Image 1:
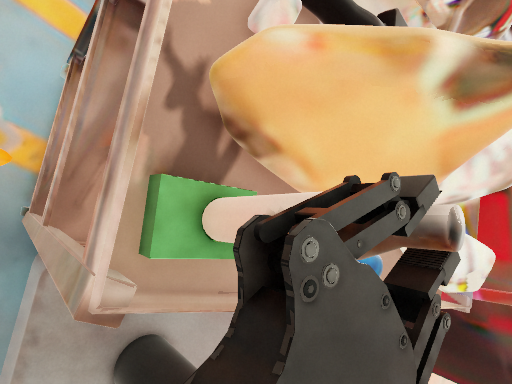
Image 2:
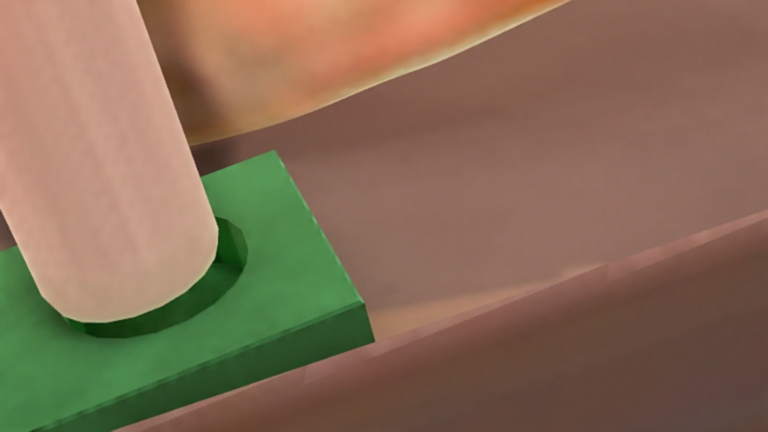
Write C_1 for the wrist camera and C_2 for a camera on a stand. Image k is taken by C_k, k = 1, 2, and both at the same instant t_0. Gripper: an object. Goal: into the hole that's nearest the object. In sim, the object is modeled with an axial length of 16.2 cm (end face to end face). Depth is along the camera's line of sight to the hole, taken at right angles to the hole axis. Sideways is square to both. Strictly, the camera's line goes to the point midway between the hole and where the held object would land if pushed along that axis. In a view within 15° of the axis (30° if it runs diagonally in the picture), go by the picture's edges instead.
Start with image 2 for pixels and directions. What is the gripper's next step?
Tilt the object's rear end 3 degrees toward the camera, pivoting on its leading end. Move the object 3.0 mm right. Then push it straight in.
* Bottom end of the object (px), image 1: [220, 219]
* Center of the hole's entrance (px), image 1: [222, 219]
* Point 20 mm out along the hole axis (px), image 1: [237, 221]
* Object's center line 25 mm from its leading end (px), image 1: [239, 220]
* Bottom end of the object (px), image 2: [134, 268]
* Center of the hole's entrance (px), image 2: [153, 272]
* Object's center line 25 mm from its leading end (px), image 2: [89, 158]
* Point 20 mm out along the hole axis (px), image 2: [120, 189]
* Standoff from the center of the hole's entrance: 2.5 mm
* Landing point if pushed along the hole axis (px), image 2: [138, 278]
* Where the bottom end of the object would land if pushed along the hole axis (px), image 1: [219, 219]
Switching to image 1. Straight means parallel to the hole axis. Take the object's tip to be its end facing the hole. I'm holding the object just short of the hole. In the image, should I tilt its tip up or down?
Up
